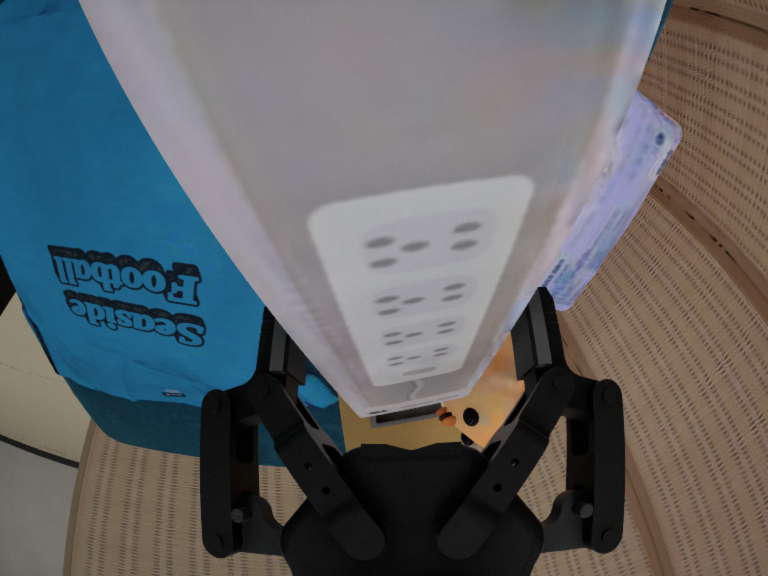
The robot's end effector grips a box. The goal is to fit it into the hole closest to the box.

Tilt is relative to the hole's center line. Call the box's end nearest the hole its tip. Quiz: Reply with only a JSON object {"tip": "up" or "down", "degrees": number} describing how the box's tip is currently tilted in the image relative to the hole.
{"tip": "down", "degrees": 7}
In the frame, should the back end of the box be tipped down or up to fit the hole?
down
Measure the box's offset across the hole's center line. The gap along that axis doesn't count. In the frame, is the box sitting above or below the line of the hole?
Above
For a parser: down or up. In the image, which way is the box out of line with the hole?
up
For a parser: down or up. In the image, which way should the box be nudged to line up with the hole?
down
